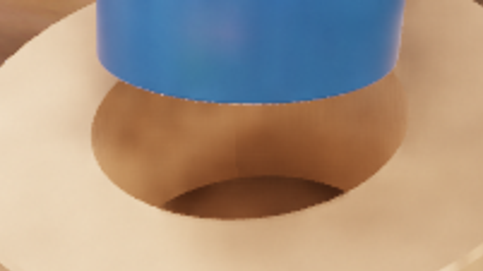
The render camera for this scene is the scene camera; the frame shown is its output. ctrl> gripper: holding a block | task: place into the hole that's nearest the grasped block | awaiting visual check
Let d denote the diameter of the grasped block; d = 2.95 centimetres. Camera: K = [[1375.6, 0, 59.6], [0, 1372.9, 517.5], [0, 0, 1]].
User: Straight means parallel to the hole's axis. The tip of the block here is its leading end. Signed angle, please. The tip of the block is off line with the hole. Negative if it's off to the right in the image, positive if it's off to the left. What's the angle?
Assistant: 6°
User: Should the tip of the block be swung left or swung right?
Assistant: It should be swung right.
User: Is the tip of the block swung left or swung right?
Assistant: It's swung left.
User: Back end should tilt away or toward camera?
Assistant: toward
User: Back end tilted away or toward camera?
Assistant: away
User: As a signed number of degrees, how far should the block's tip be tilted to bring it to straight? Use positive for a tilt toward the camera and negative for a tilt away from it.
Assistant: -15°
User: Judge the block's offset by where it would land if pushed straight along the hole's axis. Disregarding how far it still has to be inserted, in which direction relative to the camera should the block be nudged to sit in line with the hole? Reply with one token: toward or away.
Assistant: toward
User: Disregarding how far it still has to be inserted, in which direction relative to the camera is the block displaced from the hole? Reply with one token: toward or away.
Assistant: away
